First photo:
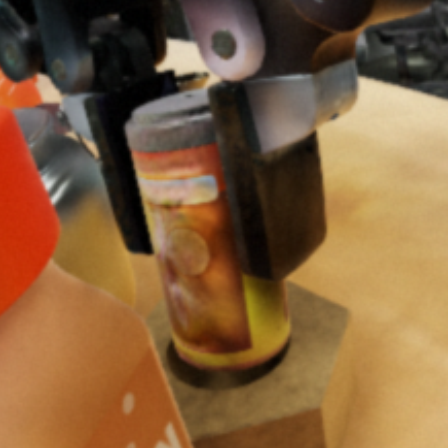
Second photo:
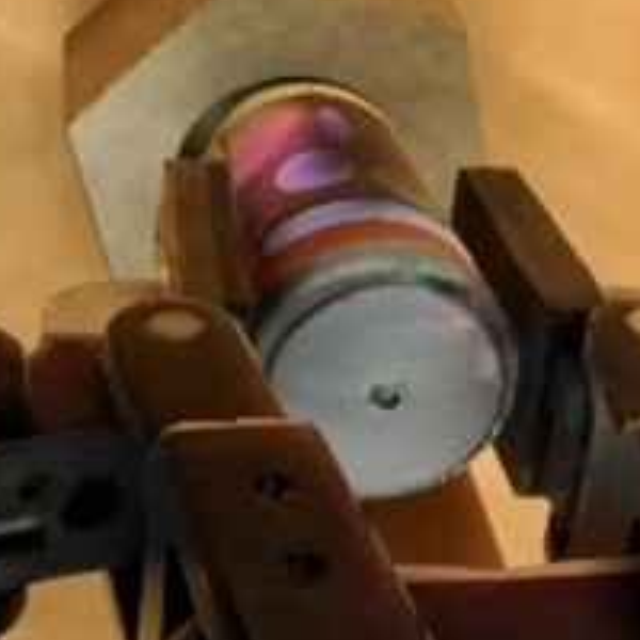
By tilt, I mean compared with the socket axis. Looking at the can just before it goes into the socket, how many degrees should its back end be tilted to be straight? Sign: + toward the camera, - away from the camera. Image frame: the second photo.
-7°

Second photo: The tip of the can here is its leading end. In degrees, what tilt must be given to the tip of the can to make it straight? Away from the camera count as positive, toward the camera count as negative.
-7°

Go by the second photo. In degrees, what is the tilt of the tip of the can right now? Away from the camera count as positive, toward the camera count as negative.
+7°

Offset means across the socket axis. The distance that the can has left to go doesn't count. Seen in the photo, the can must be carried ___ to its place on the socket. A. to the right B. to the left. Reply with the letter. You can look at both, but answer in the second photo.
B
